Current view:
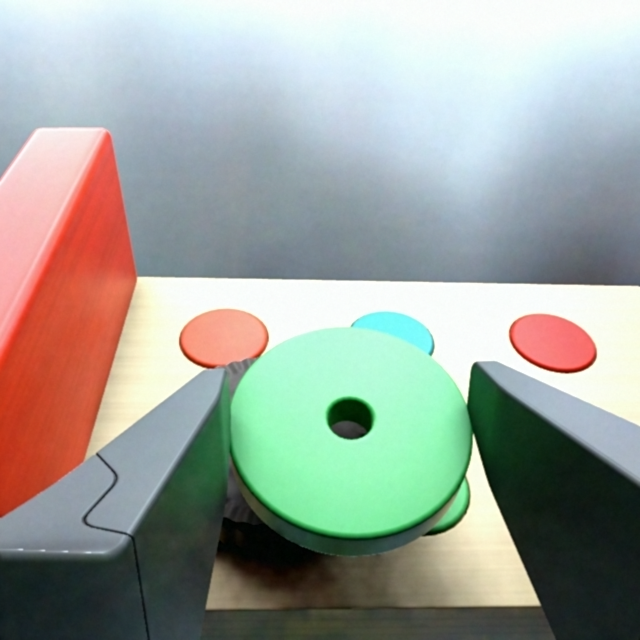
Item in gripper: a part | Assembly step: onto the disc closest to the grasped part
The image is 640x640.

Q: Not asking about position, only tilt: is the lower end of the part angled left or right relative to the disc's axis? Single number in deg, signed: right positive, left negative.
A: +1

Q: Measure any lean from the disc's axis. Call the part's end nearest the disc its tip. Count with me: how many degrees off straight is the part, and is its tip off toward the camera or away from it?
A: 7 degrees, away from the camera.

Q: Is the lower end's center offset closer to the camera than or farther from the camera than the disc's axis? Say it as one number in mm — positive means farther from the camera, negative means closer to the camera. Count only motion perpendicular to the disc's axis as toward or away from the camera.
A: -8.4

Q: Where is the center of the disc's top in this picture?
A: (270, 429)

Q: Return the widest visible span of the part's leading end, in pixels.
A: 235 px

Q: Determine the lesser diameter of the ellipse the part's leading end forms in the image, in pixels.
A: 206 px

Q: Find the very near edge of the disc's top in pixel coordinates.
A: (259, 529)

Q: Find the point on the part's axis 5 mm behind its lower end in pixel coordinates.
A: (349, 426)

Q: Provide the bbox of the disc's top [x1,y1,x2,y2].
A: [158, 353, 378, 529]

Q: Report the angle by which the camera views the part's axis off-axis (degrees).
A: 31°

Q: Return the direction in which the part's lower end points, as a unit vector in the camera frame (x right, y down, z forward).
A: [-0.03, 0.66, 0.75]

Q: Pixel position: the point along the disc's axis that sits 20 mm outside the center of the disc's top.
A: (270, 360)

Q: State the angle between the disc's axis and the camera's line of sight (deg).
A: 39°

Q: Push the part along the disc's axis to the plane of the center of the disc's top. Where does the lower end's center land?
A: (344, 468)

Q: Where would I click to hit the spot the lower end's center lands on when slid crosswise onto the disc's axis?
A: (270, 402)
